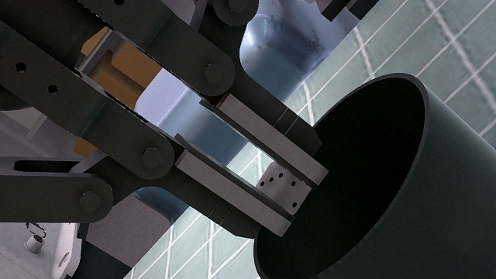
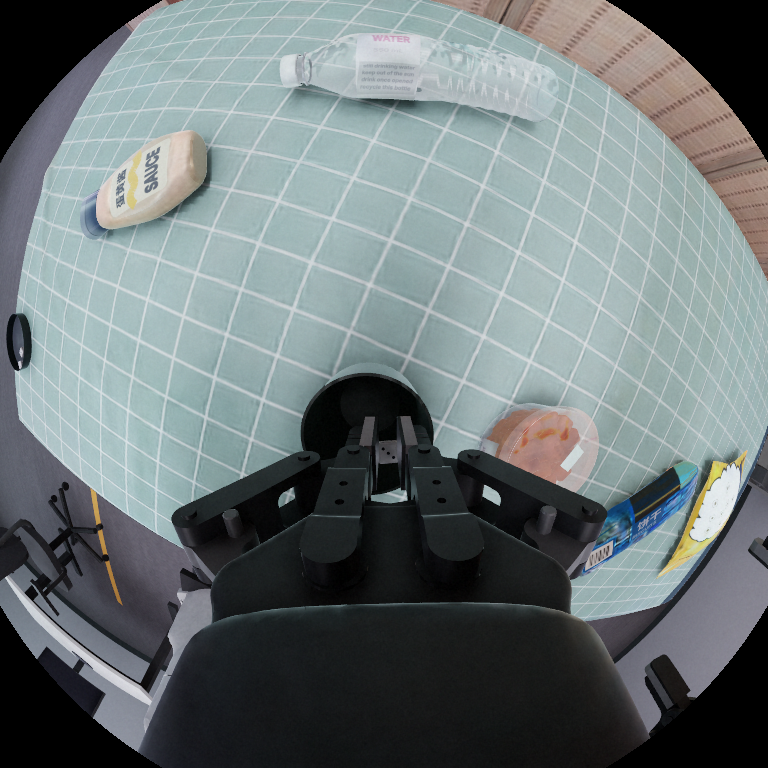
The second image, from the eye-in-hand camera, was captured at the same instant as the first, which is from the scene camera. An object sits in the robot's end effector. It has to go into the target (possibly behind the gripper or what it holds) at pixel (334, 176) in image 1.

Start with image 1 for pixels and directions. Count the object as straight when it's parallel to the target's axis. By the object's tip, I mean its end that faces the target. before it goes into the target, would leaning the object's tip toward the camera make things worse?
no

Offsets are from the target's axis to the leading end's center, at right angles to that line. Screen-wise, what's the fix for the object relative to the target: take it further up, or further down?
Take it further up on the screen.

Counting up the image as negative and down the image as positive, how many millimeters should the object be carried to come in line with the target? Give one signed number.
-11.9 mm

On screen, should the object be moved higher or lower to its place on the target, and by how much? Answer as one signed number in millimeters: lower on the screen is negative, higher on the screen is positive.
+11.9 mm

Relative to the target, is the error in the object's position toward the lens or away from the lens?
Away from the lens
